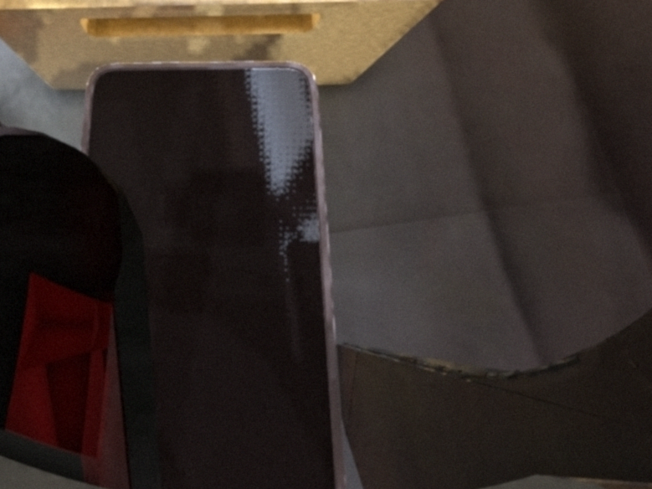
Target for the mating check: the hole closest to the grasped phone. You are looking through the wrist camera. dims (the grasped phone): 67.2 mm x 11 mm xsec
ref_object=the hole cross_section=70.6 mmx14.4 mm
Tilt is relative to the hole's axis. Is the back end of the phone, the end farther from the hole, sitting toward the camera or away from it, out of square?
Toward the camera

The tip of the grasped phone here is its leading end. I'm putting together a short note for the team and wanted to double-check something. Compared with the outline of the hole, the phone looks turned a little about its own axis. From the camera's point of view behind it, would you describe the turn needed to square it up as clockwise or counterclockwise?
Clockwise

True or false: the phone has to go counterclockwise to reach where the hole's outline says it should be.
False.

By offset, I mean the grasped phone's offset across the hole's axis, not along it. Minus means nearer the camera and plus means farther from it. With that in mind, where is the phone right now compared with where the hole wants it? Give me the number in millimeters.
+2.0 mm

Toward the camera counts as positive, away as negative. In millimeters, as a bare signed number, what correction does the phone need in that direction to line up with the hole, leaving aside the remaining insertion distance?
2.0
